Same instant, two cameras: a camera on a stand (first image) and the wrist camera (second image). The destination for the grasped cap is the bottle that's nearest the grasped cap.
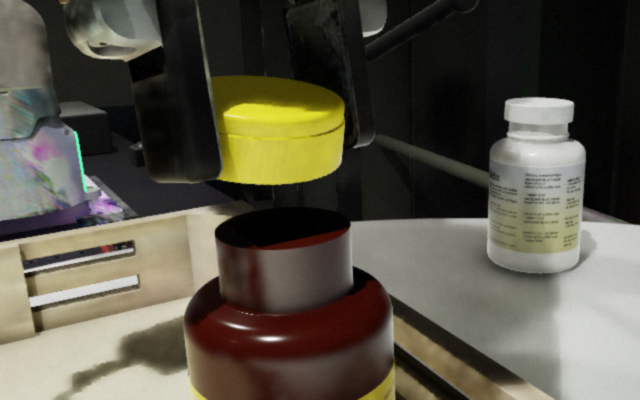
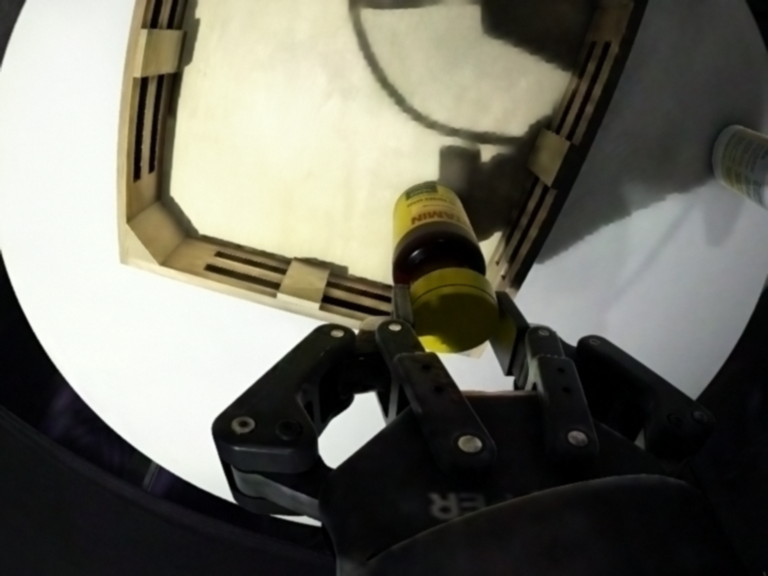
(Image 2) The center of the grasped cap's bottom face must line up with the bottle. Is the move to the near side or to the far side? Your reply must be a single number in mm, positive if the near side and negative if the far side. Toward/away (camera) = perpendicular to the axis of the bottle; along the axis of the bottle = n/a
-7.9
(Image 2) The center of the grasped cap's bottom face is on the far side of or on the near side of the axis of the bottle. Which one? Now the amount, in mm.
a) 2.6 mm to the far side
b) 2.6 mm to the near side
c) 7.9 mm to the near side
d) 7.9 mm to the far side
c
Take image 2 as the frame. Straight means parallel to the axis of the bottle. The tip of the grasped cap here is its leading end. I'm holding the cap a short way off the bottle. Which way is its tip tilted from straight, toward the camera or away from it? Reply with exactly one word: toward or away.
toward
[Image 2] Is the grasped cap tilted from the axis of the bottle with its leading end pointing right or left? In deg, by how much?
Right, 2.5°
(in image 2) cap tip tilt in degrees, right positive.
2.5
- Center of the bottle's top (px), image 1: [282, 226]
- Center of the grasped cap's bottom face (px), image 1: [258, 153]
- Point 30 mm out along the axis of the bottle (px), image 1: [274, 98]
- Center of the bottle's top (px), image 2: [443, 296]
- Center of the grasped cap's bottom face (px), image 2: [450, 301]
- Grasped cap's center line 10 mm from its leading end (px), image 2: [452, 318]
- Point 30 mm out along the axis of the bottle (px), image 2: [450, 335]
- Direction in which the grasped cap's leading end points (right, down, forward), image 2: [0.03, -0.69, 0.73]
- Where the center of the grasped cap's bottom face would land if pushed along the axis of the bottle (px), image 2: [446, 282]
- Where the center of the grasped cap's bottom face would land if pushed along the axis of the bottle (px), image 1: [263, 219]
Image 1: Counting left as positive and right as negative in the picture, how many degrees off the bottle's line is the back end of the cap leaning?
-6.7°
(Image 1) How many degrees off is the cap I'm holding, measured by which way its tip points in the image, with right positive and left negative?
-6.7°
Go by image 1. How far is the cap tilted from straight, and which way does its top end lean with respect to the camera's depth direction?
8.4 degrees, top end toward the camera
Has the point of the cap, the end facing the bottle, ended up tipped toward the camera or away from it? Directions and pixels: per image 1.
Away from it
